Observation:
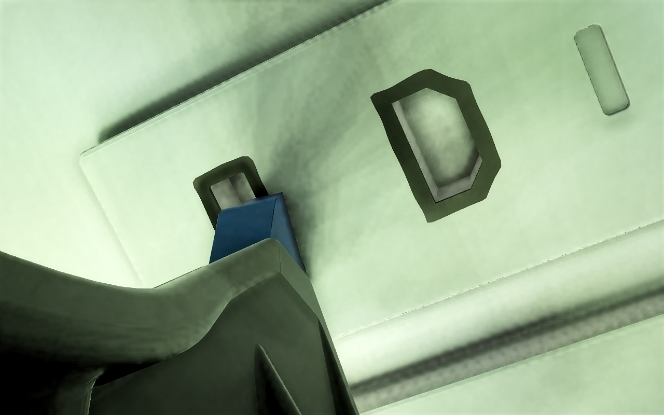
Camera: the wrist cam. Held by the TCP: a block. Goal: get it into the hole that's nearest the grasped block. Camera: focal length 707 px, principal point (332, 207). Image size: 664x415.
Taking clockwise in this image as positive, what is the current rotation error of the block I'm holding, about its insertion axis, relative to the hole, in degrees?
+11°
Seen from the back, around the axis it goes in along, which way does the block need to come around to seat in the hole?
Counterclockwise
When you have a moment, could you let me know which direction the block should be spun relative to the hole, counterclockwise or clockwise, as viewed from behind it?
Counterclockwise
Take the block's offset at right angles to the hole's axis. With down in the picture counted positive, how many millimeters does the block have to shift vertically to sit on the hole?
-2.6 mm
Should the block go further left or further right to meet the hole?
left
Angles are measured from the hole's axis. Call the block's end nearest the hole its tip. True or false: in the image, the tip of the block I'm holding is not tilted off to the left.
False
